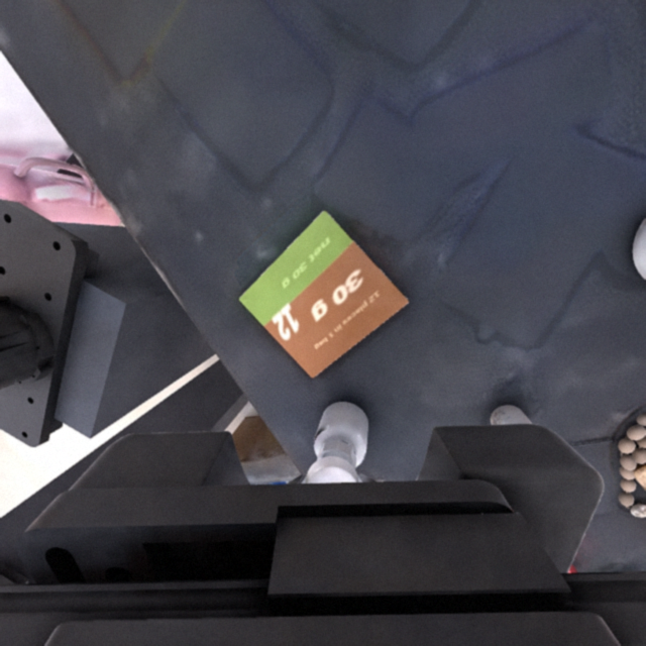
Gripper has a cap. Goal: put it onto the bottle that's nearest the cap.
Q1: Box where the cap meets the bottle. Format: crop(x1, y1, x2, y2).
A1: crop(270, 430, 380, 540)
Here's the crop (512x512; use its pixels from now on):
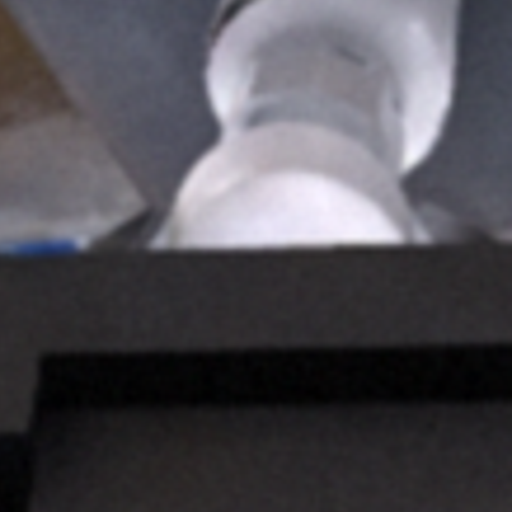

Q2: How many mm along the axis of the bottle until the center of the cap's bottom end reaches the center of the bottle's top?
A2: 12 mm

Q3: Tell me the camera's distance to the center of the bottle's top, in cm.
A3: 17.8 cm

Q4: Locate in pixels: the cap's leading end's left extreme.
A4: [171, 212]

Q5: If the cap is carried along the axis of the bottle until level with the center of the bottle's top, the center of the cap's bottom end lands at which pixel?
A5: [306, 159]

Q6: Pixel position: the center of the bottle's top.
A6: [308, 163]

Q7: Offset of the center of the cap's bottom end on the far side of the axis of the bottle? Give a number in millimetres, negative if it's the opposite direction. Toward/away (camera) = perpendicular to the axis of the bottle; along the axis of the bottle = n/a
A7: 0

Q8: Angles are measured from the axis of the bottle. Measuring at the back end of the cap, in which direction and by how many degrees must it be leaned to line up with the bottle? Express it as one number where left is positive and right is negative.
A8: +7°

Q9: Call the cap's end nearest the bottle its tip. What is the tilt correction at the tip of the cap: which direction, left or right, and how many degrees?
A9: Right, 7°

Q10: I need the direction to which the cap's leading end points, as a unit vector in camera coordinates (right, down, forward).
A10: [0.02, -0.04, 1.00]

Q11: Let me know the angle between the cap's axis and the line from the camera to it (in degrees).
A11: 31

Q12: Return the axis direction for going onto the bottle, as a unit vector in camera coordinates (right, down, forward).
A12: [0.18, -0.26, 0.95]

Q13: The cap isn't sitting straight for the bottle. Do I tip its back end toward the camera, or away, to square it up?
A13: Away

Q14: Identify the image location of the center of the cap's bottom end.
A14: [291, 235]
